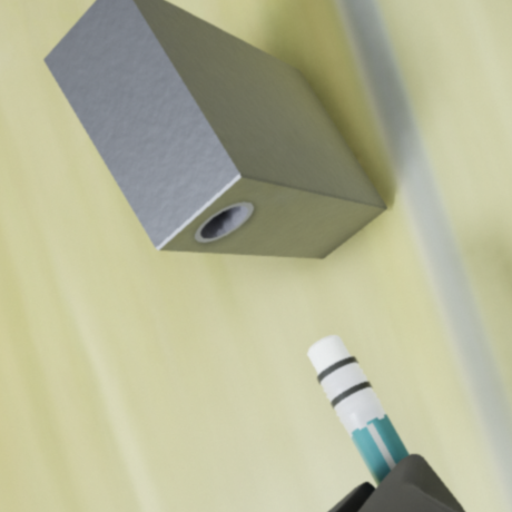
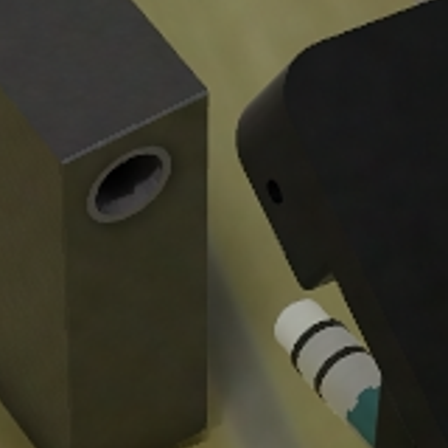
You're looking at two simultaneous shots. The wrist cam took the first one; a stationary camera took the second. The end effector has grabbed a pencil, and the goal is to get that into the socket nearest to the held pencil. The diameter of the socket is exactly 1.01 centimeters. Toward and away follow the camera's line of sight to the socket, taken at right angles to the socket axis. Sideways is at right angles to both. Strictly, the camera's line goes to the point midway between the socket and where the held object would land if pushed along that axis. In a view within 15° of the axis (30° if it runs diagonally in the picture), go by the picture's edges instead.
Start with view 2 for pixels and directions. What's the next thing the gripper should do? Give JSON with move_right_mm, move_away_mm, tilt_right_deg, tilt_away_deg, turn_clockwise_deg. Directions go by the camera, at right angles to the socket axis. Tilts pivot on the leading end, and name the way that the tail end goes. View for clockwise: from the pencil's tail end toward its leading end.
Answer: {"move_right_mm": -5.3, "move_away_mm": -0.3, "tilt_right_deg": -2, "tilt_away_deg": 5, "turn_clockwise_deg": 0}
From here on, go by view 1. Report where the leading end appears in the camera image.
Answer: (322, 343)
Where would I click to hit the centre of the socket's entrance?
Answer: (224, 222)
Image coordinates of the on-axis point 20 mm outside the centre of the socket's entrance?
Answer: (278, 311)
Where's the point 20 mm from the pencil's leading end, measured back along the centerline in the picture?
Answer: (376, 440)
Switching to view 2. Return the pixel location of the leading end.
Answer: (293, 317)
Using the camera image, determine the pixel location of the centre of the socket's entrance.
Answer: (129, 184)
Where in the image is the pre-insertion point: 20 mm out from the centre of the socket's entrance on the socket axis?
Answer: (215, 290)
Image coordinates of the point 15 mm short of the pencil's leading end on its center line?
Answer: (362, 395)
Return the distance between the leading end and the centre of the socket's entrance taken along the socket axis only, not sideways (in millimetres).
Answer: 30 mm
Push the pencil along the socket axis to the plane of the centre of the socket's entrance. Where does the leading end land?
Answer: (162, 158)
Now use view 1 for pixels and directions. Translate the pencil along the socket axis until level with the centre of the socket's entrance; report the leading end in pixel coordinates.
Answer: (237, 205)
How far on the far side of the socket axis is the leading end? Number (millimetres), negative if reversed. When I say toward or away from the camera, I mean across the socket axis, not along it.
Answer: -4
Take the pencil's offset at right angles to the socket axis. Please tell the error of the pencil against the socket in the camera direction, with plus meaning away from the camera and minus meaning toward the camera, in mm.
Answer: -4 mm
